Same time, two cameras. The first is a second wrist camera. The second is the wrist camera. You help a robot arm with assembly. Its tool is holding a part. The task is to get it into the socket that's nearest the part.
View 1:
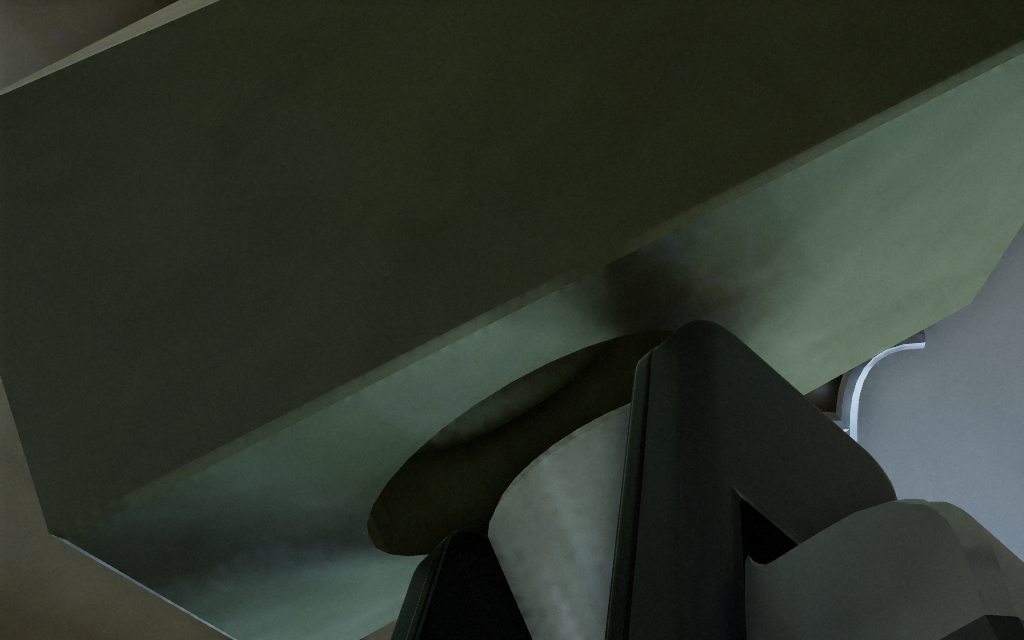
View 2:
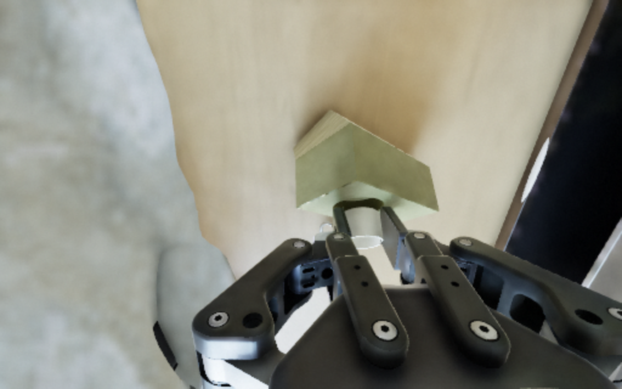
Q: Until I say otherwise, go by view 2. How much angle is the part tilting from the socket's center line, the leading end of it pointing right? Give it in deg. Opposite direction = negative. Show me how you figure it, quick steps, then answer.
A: Leading end at (359, 215)
10 mm back along its center line: (360, 229)
If it were straight, that would be at (360, 230)
The difference has a component of 0.1 px right
At about 1.61 px/mm, that's 0.1 / 1.61 = 0.1 mm
Its rear end leans asin(0.1 / 10) = 1° that way, so its leading end points left
Answer: -1

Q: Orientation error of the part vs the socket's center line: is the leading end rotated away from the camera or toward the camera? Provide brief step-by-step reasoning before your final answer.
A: If it were straight, the part would be seen about 72° from end-on
It's seen about 67° from end-on
Its rear end leans 72 - 67 = 5° toward the camera, so its leading end points away from the camera
Answer: Away

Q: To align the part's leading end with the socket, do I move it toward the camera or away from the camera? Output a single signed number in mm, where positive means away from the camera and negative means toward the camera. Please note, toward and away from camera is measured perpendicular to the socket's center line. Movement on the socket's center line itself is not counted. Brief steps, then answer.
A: View 2: leading end at (359, 215), socket at (358, 206)
View 1: leading end at (621, 469), socket at (542, 451)
Let g be the gap along the axis, d the offset away from view 2's camera, and s the offset to the right in view 2
s ≈ 0.1 mm
In view 2 it looks 5.5 mm out along the axis: 0.94 g + 0.33 d = 5.5
In view 1 it looks 5.1 mm across the axis (right is positive): 0.69 d + 0.72 s = 5.1
Solving: g = 3.3 mm, d = 7.3 mm
Answer: -7.3
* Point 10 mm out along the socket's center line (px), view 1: (603, 554)
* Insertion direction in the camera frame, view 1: [-0.47, -0.76, 0.45]
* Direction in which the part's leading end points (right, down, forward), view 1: [-0.39, -0.76, 0.52]
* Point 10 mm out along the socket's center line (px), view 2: (359, 222)
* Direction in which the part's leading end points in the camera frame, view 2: [-0.02, -0.88, 0.48]
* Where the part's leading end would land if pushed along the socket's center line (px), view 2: (358, 210)
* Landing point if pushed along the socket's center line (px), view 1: (602, 438)

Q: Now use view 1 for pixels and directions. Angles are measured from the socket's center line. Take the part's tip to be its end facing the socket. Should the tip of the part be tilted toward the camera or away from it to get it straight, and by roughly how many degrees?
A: Toward the camera, 5°

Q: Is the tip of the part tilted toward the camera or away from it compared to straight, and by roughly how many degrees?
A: Away from the camera, 5°
